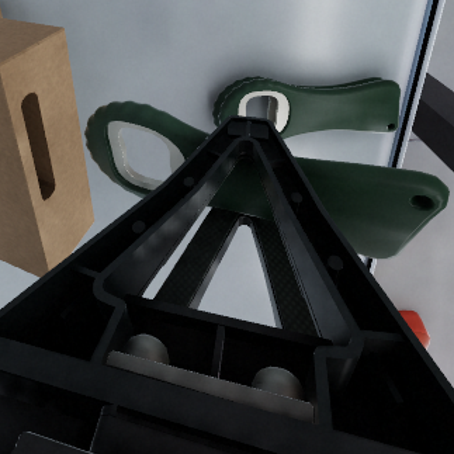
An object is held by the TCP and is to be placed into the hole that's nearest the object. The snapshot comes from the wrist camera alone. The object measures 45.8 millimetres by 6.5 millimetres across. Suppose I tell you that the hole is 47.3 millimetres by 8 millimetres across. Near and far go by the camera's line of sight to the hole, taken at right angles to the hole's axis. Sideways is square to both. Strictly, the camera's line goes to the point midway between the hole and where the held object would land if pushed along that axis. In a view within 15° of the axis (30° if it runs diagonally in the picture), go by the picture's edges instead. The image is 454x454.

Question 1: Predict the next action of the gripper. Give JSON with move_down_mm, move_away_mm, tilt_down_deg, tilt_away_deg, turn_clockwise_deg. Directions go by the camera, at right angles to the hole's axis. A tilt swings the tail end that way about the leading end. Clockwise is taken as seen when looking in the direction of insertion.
{"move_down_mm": 7.3, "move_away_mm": -3.4, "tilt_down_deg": 1, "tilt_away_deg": 1, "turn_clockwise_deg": 8}
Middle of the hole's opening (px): (39, 149)
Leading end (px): (88, 141)
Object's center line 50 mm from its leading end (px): (218, 172)
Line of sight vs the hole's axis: 54°
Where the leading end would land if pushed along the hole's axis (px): (52, 131)
